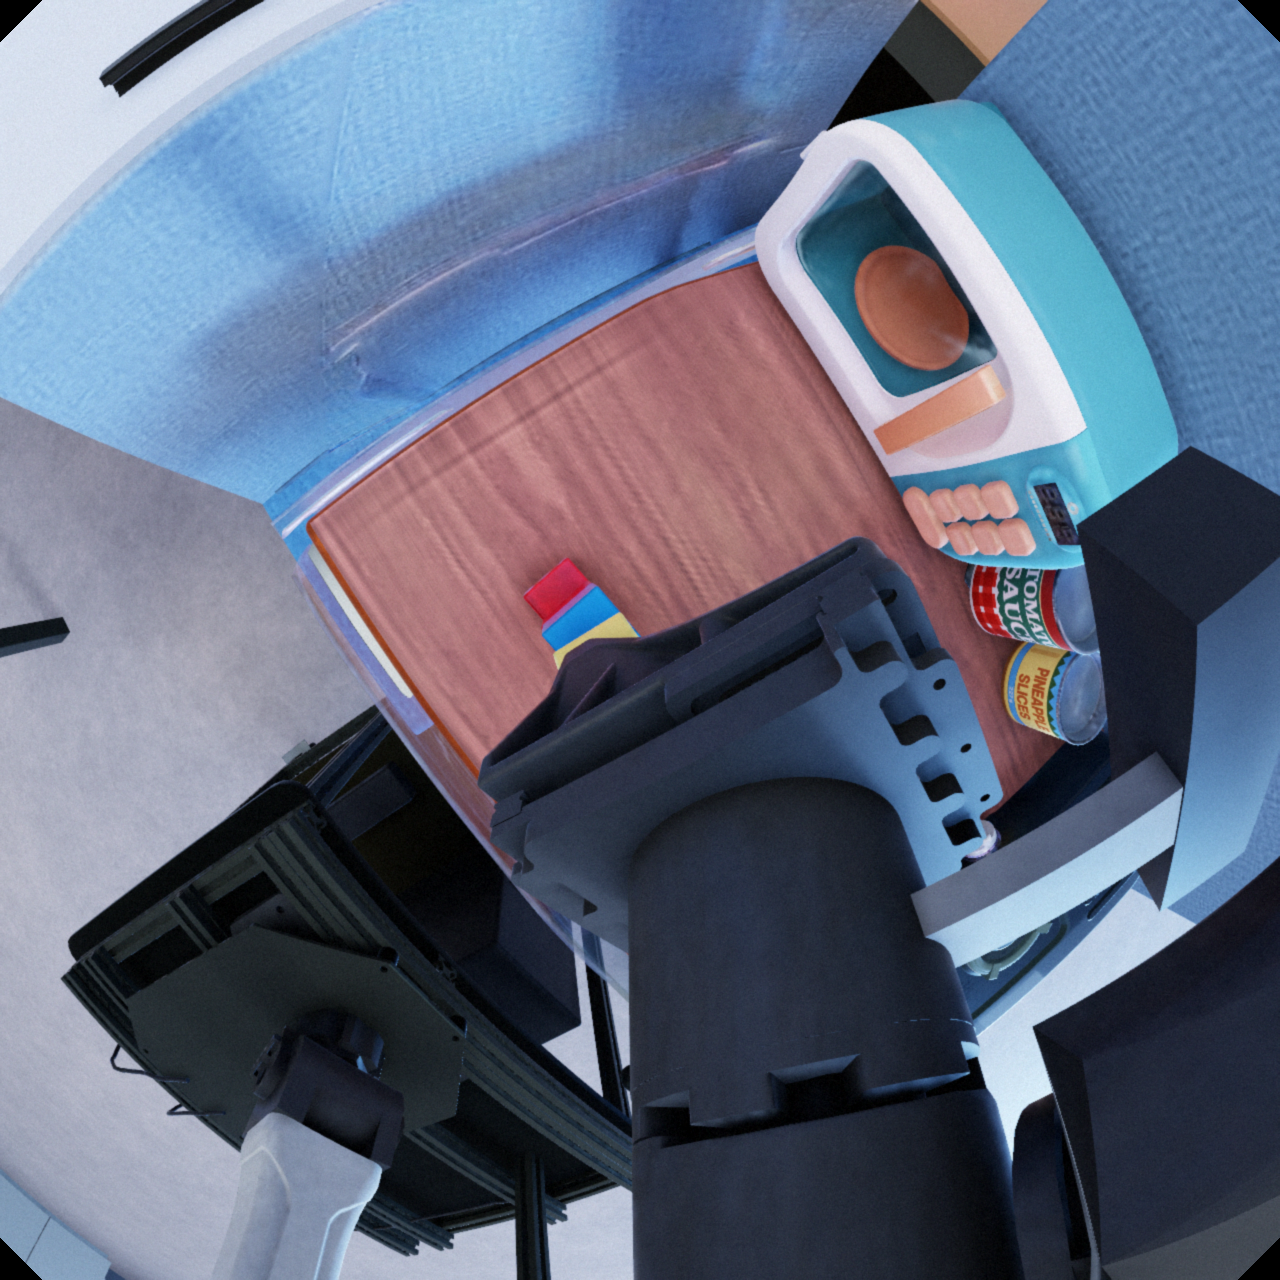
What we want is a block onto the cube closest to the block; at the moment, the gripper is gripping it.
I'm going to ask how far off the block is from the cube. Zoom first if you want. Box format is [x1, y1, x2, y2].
[530, 530, 790, 790]
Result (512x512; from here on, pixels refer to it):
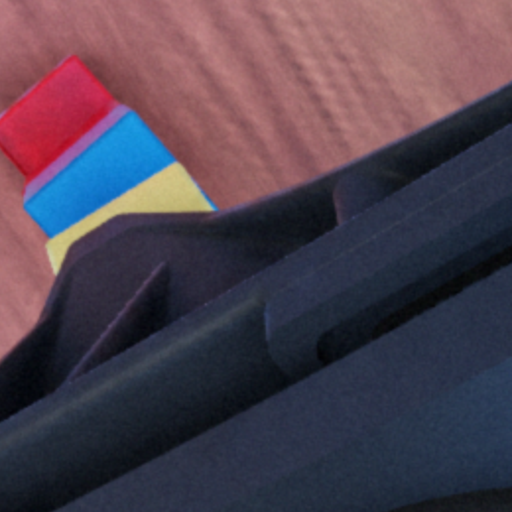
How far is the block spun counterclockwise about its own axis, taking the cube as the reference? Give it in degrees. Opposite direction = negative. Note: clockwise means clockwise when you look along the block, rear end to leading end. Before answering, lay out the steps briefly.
Across its leading end, its midline runs from [86, 303] to [216, 220]
Matched to the cube, that would run from [92, 310] to [210, 213]
So it's rolled about 8° clockwise
So: -8
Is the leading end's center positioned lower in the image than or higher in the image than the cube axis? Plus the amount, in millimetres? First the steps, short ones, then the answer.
Leading end at [151, 262], cube at [125, 213]
Gap along the axis ≈ 10.7 mm
Pushed straight on, it lands at [145, 252]
Its miss has a component of 39.7 px down in the image
Scale that way ≈ 5.06 px/mm
Offset = 39.7 / 5.06 = 7.8 mm
So: Lower, 7.8 mm
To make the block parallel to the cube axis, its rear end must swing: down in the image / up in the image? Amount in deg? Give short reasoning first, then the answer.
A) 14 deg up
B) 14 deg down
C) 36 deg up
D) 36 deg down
Leading end at [151, 262]
10 mm back along its center line: [163, 284]
If it were straight, that would be at [156, 272]
The difference has a component of 13.5 px down in the image
At about 5.47 px/mm, that's 13.5 / 5.47 = 2.5 mm
Its rear end leans asin(2.5 / 10) = 14° that way, so its leading end points up in the image
So: A
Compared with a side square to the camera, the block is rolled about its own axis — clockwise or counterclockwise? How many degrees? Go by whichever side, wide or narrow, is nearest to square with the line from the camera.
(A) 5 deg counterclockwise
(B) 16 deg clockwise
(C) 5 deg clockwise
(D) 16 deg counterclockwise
A
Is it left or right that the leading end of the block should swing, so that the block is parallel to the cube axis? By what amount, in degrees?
Right, 7 deg
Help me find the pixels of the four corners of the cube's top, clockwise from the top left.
[19, 205], [132, 107], [229, 220], [118, 316]
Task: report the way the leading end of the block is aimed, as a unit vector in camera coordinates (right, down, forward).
[-0.27, -0.38, 0.89]
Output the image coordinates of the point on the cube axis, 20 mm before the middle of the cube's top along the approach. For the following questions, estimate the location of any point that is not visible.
[133, 228]
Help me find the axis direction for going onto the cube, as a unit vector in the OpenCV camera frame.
[-0.15, -0.14, 0.98]
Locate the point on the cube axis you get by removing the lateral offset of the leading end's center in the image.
[129, 221]
